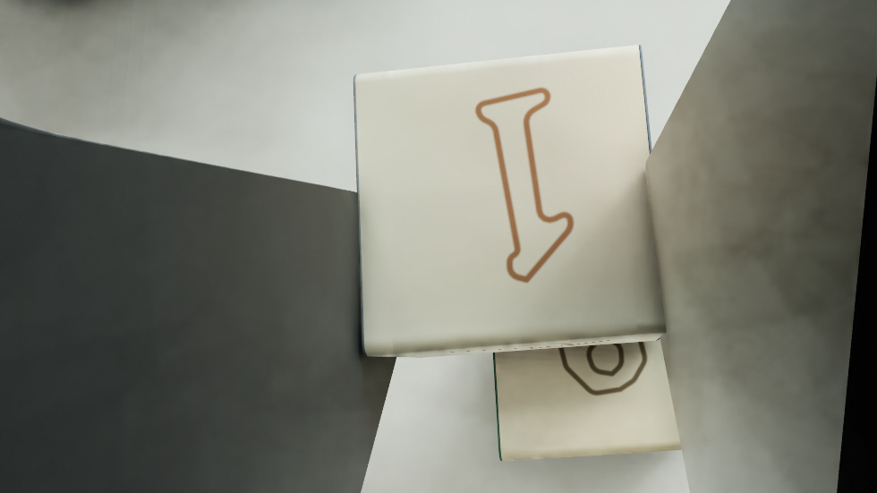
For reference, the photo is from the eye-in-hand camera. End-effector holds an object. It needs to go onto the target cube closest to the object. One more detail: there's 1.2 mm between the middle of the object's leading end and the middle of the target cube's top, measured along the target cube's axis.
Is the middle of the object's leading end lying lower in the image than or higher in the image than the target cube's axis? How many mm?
13 mm higher
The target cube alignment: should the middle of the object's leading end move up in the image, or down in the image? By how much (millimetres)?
13 mm down
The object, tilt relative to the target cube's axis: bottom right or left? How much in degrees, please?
0 deg
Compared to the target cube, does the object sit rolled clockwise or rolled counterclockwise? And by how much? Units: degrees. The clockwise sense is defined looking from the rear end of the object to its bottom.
0 deg
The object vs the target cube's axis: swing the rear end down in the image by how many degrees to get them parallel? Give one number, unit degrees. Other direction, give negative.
0
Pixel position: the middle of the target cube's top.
(606, 335)
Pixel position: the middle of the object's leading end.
(530, 235)
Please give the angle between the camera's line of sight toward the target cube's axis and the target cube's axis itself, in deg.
3
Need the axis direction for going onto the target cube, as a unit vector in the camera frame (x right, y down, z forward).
[0.12, 0.21, 0.97]
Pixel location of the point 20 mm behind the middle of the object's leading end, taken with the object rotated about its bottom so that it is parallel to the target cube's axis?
(509, 209)
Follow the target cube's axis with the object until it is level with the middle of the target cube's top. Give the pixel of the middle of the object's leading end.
(531, 236)
